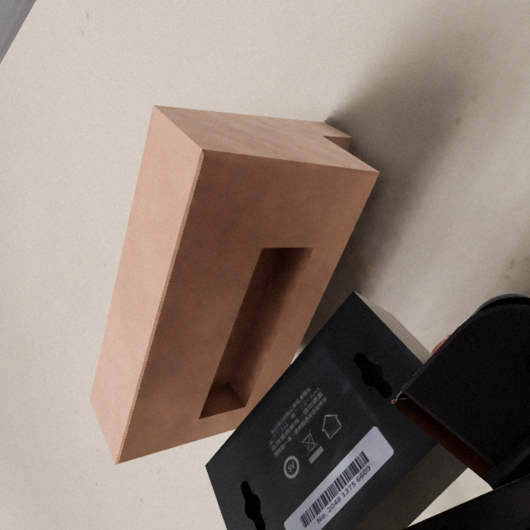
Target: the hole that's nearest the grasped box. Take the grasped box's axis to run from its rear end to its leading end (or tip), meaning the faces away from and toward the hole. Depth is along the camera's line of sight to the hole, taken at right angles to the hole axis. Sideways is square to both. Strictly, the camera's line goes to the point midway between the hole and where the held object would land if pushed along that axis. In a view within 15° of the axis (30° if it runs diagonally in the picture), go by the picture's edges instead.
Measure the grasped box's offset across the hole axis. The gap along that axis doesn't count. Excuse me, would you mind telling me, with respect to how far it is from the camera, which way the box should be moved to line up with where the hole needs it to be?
Nearer the camera
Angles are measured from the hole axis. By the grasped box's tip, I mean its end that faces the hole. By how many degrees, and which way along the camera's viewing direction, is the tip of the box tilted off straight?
10° away from the camera
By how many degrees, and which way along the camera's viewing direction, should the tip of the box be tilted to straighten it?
10° toward the camera
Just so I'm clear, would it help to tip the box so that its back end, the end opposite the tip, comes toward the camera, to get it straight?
No
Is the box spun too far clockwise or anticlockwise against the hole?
clockwise
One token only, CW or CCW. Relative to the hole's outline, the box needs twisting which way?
CCW
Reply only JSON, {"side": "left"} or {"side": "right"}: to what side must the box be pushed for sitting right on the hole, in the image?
{"side": "left"}
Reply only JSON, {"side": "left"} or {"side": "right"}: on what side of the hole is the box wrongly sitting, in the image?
{"side": "right"}
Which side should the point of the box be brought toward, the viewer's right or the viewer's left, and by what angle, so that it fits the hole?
The viewer's left, 6°
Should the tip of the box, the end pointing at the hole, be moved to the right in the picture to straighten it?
No
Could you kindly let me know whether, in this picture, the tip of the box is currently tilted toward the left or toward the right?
The tip is tilted toward the right.
